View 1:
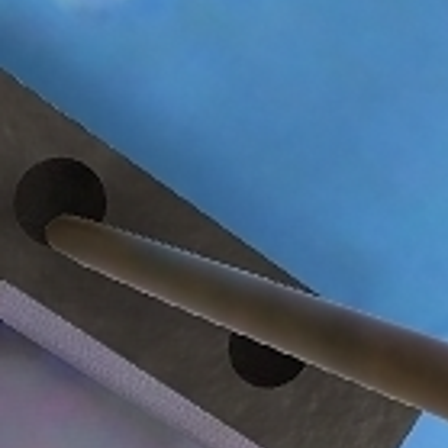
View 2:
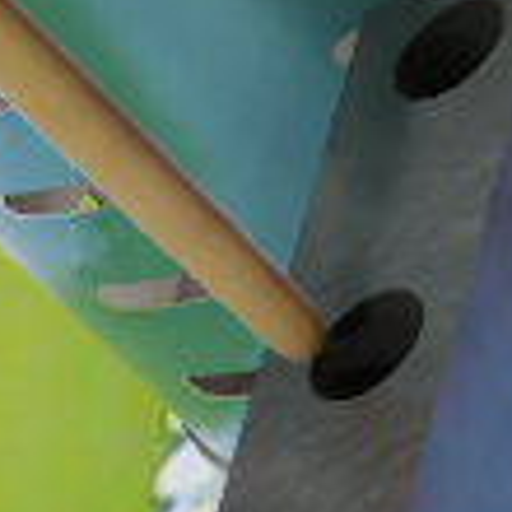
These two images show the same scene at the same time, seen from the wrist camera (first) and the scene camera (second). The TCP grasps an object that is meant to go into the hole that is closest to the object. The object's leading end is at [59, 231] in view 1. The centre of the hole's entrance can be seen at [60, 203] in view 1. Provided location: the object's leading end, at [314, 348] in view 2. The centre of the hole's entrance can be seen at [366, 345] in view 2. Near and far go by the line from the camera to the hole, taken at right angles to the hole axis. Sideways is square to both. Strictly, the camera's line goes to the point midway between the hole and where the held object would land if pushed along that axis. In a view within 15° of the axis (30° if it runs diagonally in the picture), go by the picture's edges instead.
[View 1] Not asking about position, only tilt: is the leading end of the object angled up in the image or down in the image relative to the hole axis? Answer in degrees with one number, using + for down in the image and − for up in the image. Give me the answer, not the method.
-2
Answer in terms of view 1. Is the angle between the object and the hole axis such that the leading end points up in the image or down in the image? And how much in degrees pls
Up, 2°
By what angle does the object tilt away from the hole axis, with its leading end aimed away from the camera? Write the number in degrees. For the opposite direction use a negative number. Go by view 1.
2
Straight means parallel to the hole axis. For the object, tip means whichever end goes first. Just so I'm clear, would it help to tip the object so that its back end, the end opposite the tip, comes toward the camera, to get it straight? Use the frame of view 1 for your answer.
No
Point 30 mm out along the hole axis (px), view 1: [161, 225]
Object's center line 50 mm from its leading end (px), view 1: [213, 288]
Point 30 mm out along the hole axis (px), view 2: [120, 88]
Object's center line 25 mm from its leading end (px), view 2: [99, 135]
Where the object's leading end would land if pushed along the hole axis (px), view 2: [331, 365]
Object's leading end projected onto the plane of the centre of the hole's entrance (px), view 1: [53, 229]
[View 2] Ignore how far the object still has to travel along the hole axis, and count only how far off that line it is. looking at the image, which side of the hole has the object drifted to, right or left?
left
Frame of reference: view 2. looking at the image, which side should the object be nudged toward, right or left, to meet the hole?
right
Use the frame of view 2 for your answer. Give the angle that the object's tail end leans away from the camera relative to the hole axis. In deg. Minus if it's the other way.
3
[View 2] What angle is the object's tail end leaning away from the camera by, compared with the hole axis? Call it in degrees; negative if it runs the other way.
3
